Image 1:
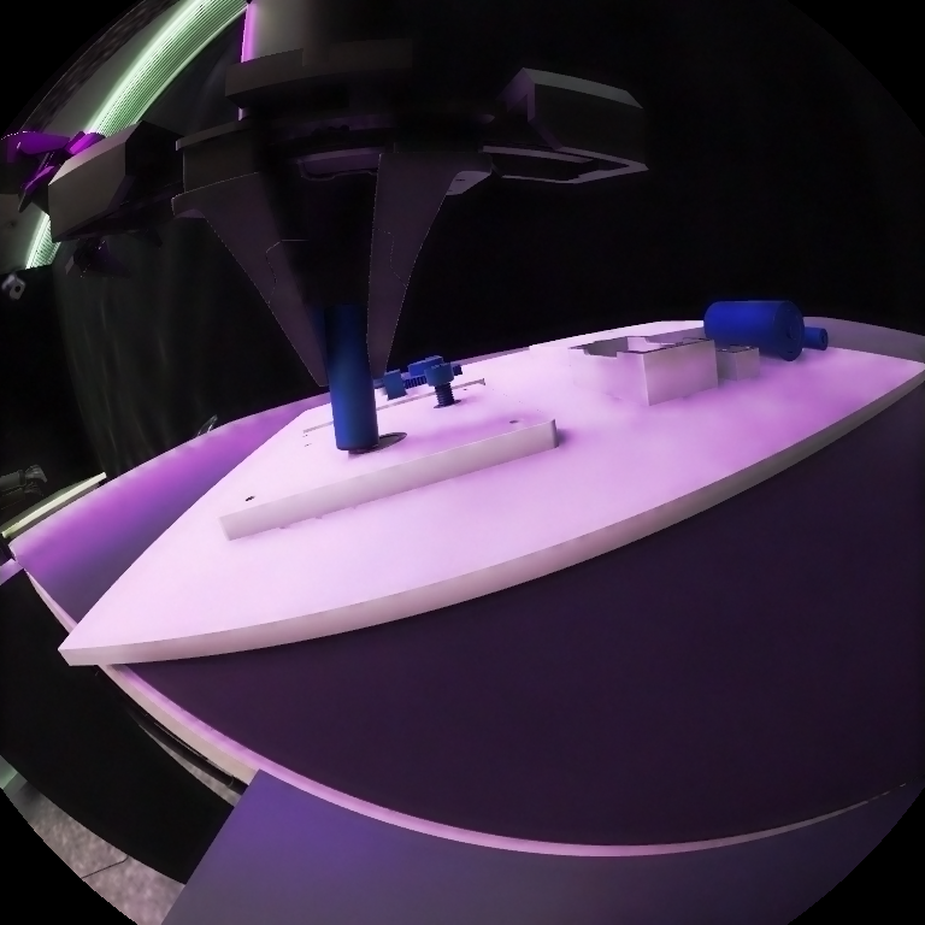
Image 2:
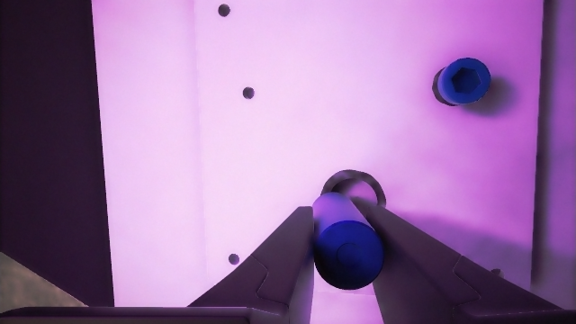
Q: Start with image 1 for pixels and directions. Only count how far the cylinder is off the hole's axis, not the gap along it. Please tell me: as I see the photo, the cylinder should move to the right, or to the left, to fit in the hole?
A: To the right

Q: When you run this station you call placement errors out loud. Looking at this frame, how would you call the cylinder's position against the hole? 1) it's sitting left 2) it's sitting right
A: 1

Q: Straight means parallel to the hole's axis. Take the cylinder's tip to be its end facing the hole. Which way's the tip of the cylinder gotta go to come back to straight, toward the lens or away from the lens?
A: Away

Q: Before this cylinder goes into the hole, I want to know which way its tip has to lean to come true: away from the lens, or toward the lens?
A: Away from the lens

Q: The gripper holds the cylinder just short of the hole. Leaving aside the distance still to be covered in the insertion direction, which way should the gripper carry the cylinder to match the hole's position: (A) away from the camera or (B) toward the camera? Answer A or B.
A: A

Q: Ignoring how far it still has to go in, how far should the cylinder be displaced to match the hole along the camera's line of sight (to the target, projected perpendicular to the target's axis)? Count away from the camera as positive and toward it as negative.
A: +3.1 mm

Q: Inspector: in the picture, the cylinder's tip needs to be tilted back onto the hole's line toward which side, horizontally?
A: Right

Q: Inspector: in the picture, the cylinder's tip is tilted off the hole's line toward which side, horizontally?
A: Left

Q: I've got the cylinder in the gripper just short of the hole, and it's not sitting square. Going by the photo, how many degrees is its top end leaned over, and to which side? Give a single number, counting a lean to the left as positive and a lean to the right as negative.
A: -11°
